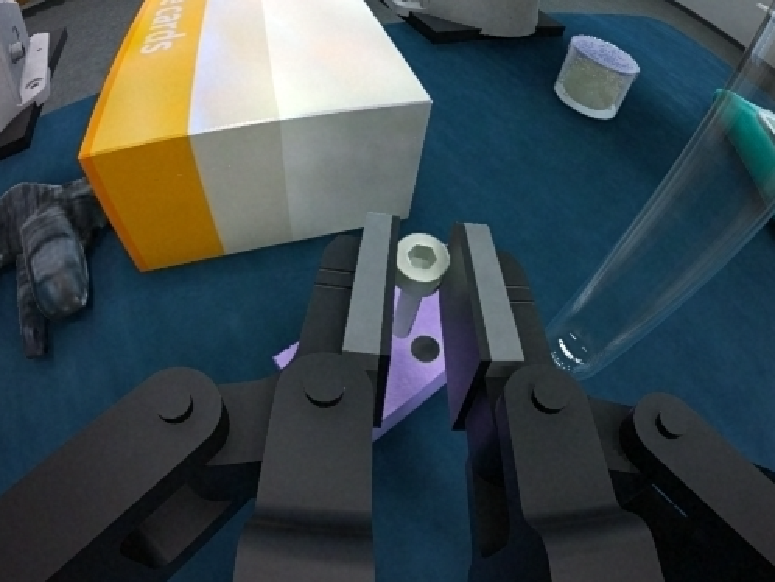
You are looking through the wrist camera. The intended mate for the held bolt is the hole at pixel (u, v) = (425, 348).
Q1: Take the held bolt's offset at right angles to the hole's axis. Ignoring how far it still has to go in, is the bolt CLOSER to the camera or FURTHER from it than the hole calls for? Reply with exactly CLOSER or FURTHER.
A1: CLOSER

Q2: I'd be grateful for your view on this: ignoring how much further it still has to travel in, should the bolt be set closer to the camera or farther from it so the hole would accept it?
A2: farther

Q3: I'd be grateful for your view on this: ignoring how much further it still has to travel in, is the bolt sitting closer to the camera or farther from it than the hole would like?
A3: closer

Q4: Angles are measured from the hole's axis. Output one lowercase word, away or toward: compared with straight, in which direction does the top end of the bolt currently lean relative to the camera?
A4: toward

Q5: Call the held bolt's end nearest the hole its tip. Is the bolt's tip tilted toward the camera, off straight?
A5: No.

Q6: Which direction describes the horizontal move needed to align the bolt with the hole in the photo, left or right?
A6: Right

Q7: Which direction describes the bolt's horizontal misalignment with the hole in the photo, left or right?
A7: Left
